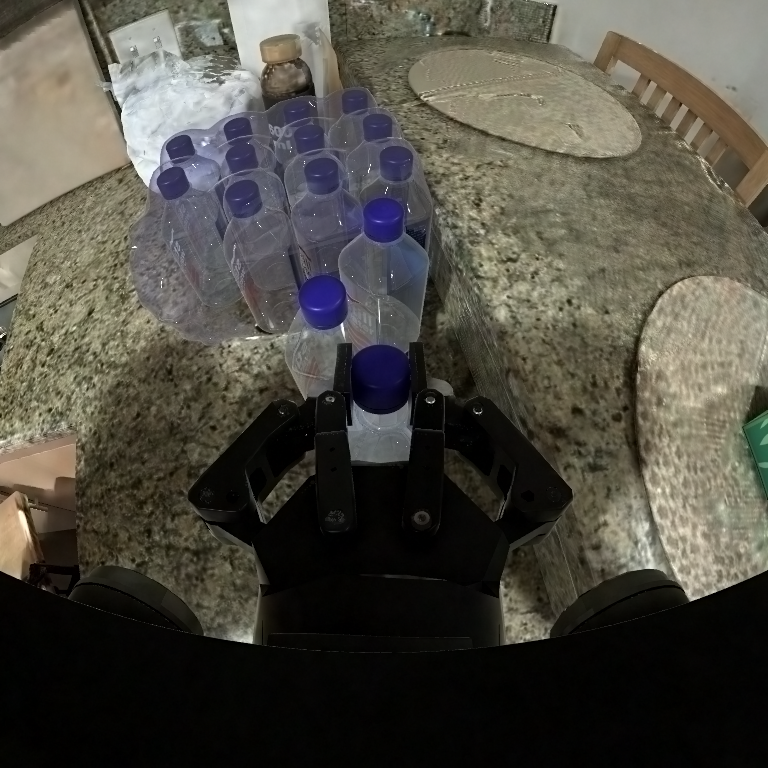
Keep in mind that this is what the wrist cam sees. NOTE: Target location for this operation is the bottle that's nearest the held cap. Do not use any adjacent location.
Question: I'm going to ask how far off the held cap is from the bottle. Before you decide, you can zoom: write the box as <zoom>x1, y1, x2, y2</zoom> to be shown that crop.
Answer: <zoom>320, 350, 420, 450</zoom>
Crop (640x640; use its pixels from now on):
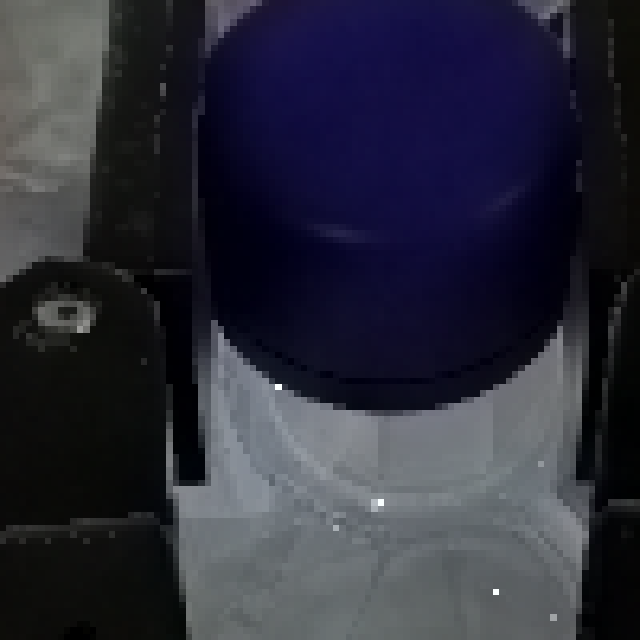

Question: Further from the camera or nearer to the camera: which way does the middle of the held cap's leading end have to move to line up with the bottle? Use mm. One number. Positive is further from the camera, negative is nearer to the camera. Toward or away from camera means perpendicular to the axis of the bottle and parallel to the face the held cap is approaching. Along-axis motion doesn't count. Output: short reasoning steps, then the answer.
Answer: Lower end at (390, 262), bottle at (413, 285)
Gap along the axis ≈ 6.2 mm
Pushed straight on, it lands at (391, 293)
Its miss has a component of 6.9 px nearer to the camera
Scale that way ≈ 11.56 px/mm
Offset = 6.9 / 11.56 = 0.6 mm
Answer: 0.6

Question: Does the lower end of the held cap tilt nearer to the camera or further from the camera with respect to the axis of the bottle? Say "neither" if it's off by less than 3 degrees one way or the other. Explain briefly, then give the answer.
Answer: If it were straight, the held cap would be seen about 23° from end-on
It's seen about 39° from end-on
Its top leans 39 - 23 = 16° further from the camera, so its lower end points nearer to the camera
Answer: Nearer

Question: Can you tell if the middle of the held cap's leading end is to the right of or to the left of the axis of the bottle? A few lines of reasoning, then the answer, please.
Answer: Lower end at (390, 262), bottle at (413, 285)
Gap along the axis ≈ 6.2 mm
Pushed straight on, it lands at (391, 293)
Its miss has a component of 22.1 px to the left
Scale that way ≈ 12.49 px/mm
Offset = 22.1 / 12.49 = 1.8 mm
Answer: Left
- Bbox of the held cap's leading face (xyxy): [203, 123, 578, 416]
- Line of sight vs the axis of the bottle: 22 degrees
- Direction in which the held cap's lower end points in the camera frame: [0.01, 0.64, 0.77]
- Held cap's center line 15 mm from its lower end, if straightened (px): (388, 182)
